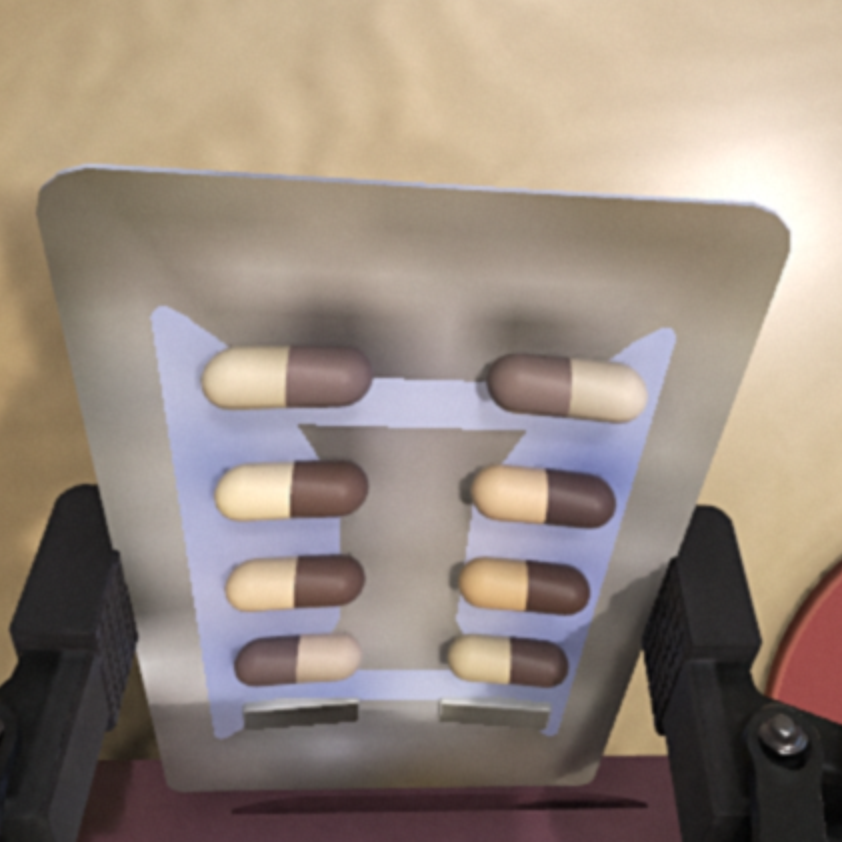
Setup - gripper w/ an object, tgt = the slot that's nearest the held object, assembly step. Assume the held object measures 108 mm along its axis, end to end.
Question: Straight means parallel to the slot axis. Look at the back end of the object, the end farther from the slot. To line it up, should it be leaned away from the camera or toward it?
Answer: Away
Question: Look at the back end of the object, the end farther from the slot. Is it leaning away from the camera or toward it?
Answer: Toward it
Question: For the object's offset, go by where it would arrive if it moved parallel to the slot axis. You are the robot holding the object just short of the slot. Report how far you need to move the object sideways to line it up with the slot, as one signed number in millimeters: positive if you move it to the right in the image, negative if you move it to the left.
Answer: +8.6 mm
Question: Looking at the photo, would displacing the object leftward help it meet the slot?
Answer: No
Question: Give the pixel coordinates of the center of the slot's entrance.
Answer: (444, 802)
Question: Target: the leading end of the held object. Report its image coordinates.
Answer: (385, 788)
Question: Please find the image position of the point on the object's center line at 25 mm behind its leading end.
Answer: (392, 704)
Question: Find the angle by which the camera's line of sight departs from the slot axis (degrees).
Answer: 32
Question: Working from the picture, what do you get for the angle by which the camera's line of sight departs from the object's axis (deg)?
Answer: 22
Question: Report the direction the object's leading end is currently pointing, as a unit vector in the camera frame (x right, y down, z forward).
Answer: [-0.12, 0.75, 0.65]
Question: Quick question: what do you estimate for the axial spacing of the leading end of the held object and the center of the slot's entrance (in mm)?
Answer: 3.1
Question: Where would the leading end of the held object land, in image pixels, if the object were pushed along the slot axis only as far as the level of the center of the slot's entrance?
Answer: (384, 801)
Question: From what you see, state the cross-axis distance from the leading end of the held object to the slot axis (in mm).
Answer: 8.6
